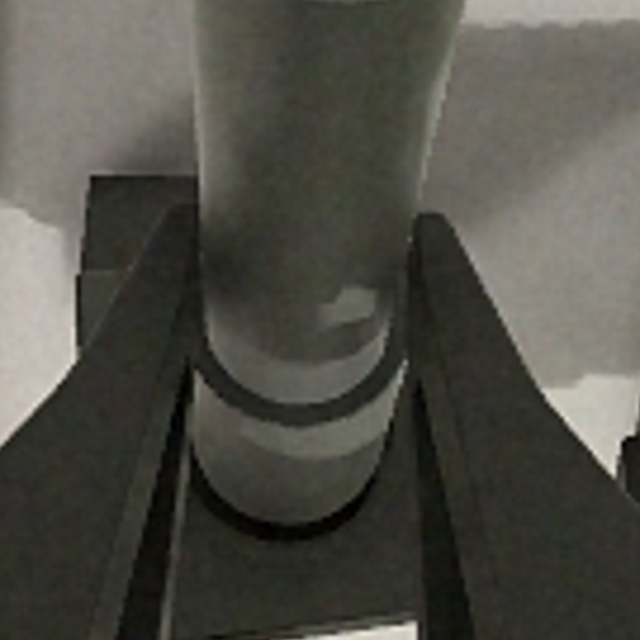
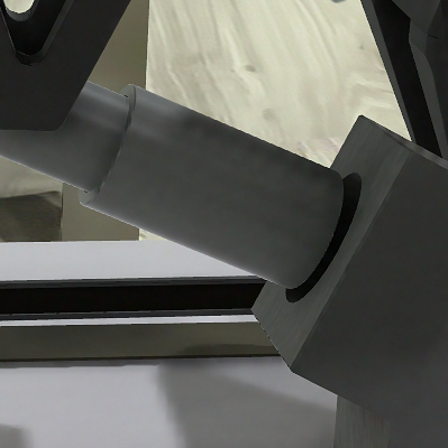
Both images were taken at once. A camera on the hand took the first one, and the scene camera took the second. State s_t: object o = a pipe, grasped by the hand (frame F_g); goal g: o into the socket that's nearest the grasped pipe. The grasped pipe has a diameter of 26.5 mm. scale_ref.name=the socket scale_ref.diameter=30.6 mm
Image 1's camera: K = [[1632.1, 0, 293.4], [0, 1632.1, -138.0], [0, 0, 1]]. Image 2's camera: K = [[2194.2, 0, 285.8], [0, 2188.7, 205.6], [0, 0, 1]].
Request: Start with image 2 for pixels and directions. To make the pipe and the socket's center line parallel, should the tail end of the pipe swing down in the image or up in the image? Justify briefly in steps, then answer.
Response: Leading end at (312, 230)
50 mm back along its center line: (96, 140)
If it were straight, that would be at (102, 119)
The difference has a component of 20.8 px down in the image
At about 4.92 px/mm, that's 20.8 / 4.92 = 4.2 mm
Its tail end leans asin(4.2 / 50) = 5° that way, so its leading end points up in the image
So: Up
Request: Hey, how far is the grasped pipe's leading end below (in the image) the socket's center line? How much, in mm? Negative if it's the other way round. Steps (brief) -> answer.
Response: Leading end at (312, 230), socket at (323, 237)
Gap along the axis ≈ 2.6 mm
Pushed straight in, it lands at (323, 235)
Its miss has a component of 1.7 px up in the image
Scale that way ≈ 4.77 px/mm
Offset = 1.7 / 4.77 = 0.4 mm
So: -0.4
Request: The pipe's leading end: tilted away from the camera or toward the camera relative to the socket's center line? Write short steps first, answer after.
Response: If it were straight, the pipe would be seen about 75° from end-on
It's seen about 71° from end-on
Its tail end leans 75 - 71 = 4° toward the camera, so its leading end points away from the camera
So: Away
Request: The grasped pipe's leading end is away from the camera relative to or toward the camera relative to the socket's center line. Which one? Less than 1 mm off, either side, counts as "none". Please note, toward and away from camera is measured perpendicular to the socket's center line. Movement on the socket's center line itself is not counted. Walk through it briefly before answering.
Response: Image 2: leading end at (312, 230), socket at (323, 237)
Image 1: leading end at (287, 422), socket at (283, 424)
Let g be the gap along the axis, d the offset away from image 2's camera, and s the offset downward in image 2
s ≈ -0.4 mm
In image 2 it looks 2.6 mm out along the axis: 0.97 g + 0.26 d = 2.6
In image 1 it looks 0.4 mm across the axis (right is positive): 0.72 d - 0.69 s = 0.4
Solving: g = 2.6 mm, d = 0.2 mm
So: none
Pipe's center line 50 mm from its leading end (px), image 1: (298, 302)
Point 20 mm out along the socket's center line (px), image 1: (301, 393)
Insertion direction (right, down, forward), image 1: [-0.12, 0.50, 0.86]
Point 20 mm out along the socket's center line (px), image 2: (240, 194)
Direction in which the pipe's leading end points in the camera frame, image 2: [0.88, 0.37, 0.31]
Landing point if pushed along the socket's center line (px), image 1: (285, 426)
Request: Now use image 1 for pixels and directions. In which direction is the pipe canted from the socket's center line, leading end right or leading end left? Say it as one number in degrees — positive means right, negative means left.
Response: 5
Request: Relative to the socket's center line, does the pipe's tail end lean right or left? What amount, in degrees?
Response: Left, 5°
